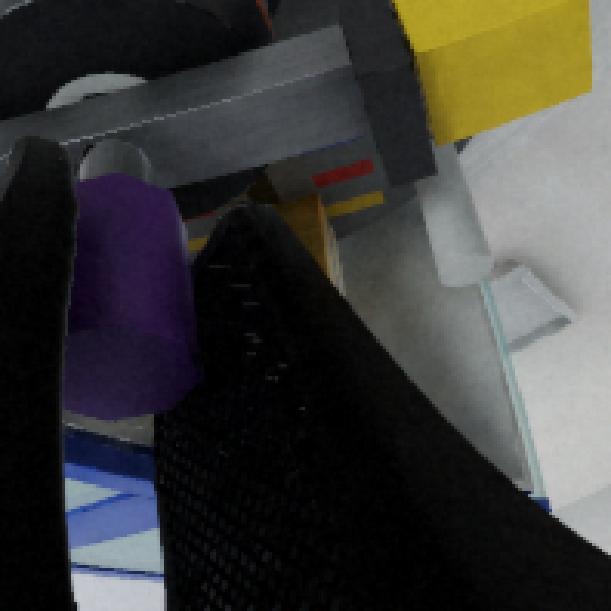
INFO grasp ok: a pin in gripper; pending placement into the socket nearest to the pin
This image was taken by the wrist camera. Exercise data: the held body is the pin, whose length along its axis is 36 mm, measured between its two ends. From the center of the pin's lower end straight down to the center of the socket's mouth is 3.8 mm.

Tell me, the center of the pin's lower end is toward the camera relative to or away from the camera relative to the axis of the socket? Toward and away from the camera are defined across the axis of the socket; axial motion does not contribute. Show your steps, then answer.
Leading end at (113, 154), socket at (112, 169)
Gap along the axis ≈ 3.8 mm
Pushed straight in, it lands at (116, 134)
Its miss has a component of 34.7 px toward the camera
Scale that way ≈ 4.8 px/mm
Offset = 34.7 / 4.8 = 7.2 mm
So: Toward
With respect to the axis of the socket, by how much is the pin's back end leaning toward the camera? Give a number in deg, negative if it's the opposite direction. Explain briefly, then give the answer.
If it were straight, the pin would be seen about 47° from end-on
It's seen about 38° from end-on
Its back end leans 47 - 38 = 9° toward the camera, so its leading end points away from the camera
So: 9
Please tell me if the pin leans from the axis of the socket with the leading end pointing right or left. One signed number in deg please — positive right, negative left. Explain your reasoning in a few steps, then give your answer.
Leading end at (113, 154)
30 mm back along its center line: (112, 331)
If it were straight, that would be at (88, 354)
The difference has a component of 20.2 px right
At about 9.83 px/mm, that's 20.2 / 9.83 = 2.1 mm
Its back end leans asin(2.1 / 30) = 4° that way, so its leading end points left
So: -4
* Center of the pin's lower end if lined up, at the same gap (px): (109, 189)
